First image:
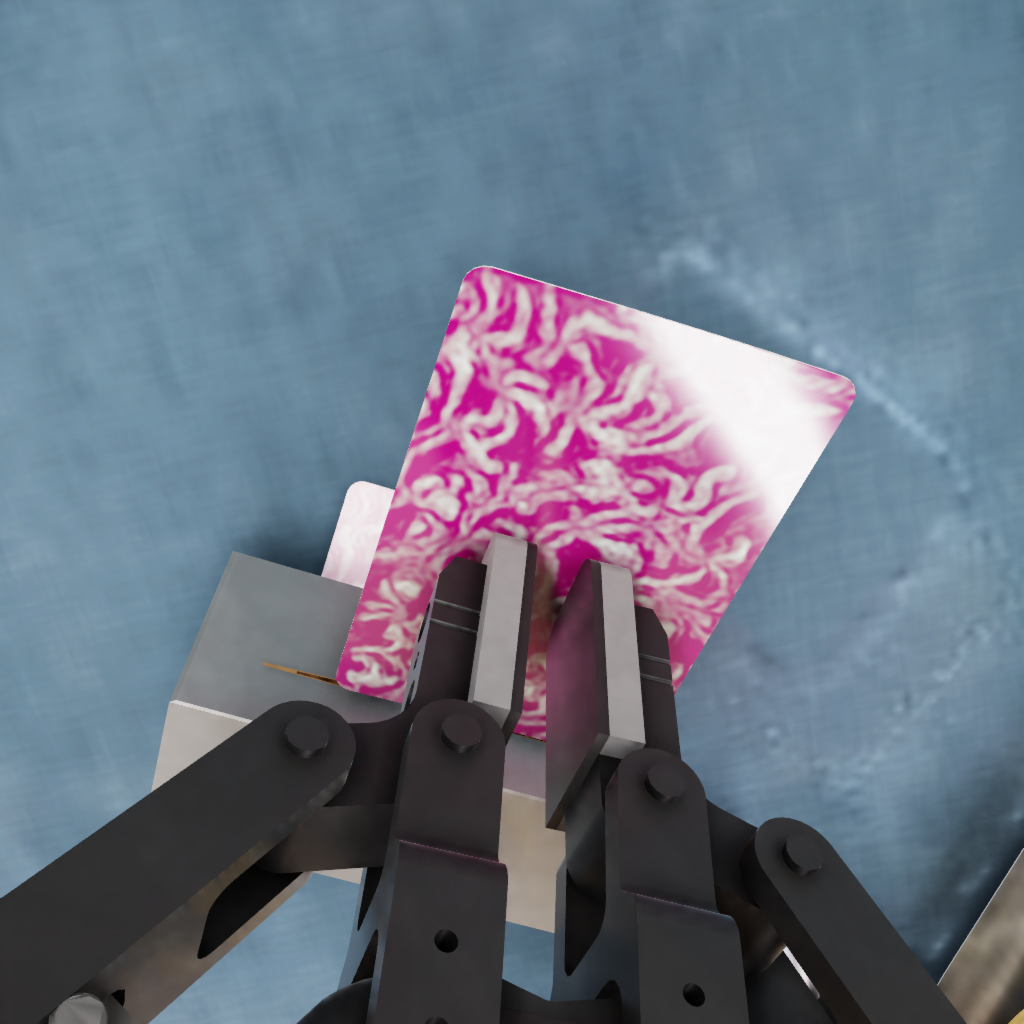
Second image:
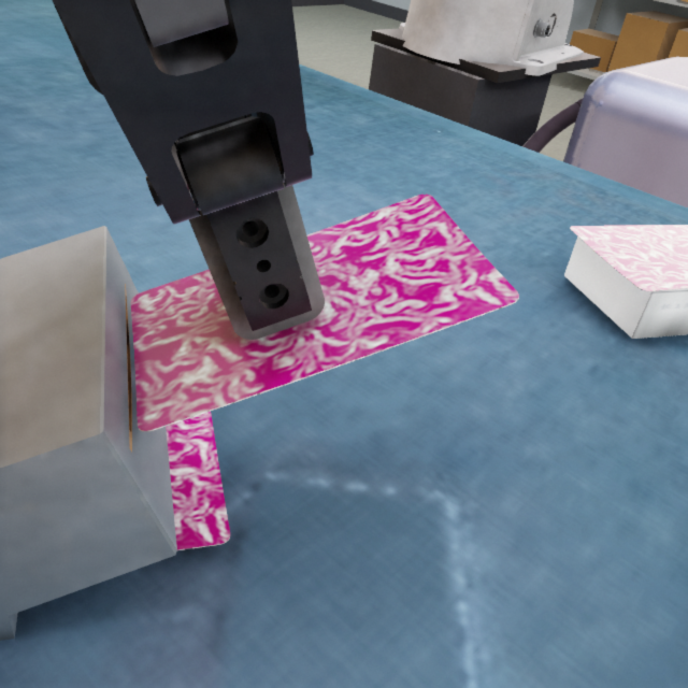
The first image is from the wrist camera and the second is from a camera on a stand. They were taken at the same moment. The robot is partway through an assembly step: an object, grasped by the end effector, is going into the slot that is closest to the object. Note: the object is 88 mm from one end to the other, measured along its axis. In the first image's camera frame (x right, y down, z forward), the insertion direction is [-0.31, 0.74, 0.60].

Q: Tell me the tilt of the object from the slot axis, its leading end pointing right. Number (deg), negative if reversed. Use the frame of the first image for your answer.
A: 0

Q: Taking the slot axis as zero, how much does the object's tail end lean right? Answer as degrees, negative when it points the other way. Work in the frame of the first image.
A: 0

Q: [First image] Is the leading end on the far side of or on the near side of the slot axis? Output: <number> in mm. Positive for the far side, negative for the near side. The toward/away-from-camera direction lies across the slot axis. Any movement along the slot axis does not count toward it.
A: -1.8

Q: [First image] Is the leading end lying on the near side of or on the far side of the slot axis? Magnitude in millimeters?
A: 1.8 mm to the near side

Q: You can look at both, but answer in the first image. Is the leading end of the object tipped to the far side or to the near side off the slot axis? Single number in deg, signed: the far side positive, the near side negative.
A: 1

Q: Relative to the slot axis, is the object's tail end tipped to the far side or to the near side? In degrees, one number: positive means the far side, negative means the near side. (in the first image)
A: -1

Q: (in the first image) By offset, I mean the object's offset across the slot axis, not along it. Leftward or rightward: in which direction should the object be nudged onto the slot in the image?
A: Leftward
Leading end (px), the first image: (484, 725)
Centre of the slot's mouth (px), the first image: (449, 711)
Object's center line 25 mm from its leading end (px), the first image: (527, 633)
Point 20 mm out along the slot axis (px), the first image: (481, 639)
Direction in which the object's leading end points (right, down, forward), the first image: [-0.30, 0.73, 0.61]
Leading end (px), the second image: (134, 357)
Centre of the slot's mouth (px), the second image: (128, 355)
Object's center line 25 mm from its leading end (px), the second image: (232, 323)
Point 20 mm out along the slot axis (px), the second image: (205, 330)
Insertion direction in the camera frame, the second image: [-0.94, 0.32, -0.09]
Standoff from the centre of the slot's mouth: 2.6 mm
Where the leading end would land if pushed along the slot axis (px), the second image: (123, 361)
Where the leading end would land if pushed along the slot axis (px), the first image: (480, 733)
